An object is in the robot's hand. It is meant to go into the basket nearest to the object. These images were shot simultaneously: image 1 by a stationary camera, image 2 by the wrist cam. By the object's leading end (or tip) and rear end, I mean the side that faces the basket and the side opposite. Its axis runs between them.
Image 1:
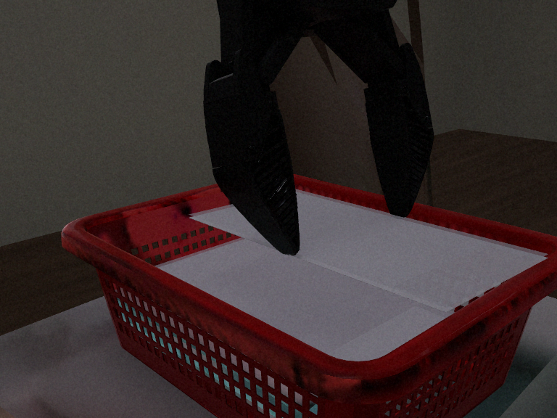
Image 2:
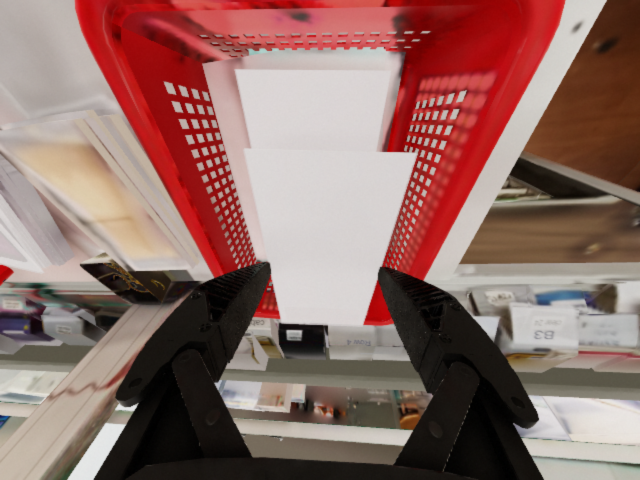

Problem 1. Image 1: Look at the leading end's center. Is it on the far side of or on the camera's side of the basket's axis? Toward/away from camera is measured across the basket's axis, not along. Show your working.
Image 1: leading end at [350, 235], basket at [300, 236]
Image 2: leading end at [324, 268], basket at [310, 237]
Let g be the gap along the axis, d the offset away from image 1's camera, and s the offset to the right in image 1
s ≈ 27.4 mm
In image 1 it looks 0.1 mm out along the axis: 0.94 g + 0.34 d - 0.01 s = 0.1
In image 2 it looks 22.7 mm out along the axis: 0.63 g - 0.6 d + 0.49 s = 22.7
Solving: g = 4.3 mm, d = -10.9 mm
So: Camera's side
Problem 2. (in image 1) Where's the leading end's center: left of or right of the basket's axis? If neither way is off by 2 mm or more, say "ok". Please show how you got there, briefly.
Leading end at [350, 235], basket at [300, 236]
Gap along the axis ≈ 4.4 mm
Pushed straight in, it lands at [350, 243]
Its miss has a component of 50.1 px right
Scale that way ≈ 1.83 px/mm
Offset = 50.1 / 1.83 = 27.4 mm
So: Right
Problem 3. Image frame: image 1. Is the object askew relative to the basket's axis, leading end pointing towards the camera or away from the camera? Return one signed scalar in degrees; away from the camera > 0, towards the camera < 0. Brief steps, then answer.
If it were straight, the object would be seen about 70° from end-on
It's seen about 71° from end-on
Its rear end leans 71 - 70 = 1° away from the camera, so its leading end points towards the camera
So: -1
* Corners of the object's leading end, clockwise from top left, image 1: [188, 217], [295, 191], [548, 258], [446, 312]
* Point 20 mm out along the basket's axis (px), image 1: [300, 201]
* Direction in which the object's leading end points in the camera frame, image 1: [0.00, 0.96, 0.28]
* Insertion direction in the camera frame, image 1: [0.01, 0.95, 0.30]
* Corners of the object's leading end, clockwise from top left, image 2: [244, 148], [416, 152], [362, 324], [281, 321]
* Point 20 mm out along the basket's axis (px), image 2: [307, 256]
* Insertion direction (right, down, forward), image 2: [0.06, -0.63, 0.77]
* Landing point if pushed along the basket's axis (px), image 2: [324, 264]
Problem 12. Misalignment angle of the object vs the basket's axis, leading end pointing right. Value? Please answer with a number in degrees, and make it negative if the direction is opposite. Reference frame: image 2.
-1
